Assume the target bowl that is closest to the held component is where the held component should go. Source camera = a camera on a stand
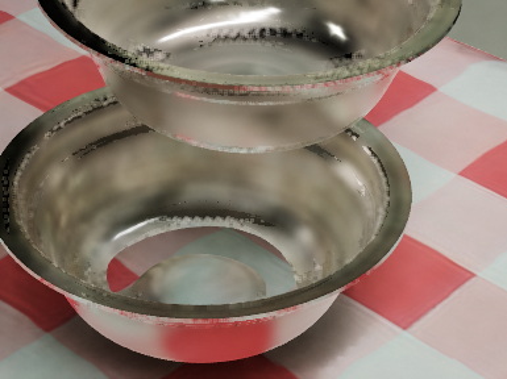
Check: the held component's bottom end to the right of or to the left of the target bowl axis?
right
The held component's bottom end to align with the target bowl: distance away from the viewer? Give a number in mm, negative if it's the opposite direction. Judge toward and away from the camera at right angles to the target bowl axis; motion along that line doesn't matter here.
-30.4
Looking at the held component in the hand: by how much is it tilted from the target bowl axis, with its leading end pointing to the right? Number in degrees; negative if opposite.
-1
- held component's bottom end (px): [245, 93]
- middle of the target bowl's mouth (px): [199, 183]
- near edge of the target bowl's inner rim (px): [196, 305]
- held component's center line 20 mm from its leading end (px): [247, 41]
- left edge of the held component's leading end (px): [135, 91]
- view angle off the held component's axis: 58°
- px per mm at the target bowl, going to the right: 3.2
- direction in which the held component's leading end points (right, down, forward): [-0.06, 0.82, 0.58]
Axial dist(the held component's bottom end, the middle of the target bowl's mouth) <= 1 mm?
no
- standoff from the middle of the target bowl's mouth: 14.8 mm
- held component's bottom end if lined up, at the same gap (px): [199, 145]
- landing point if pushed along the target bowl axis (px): [244, 131]
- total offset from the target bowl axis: 33.6 mm
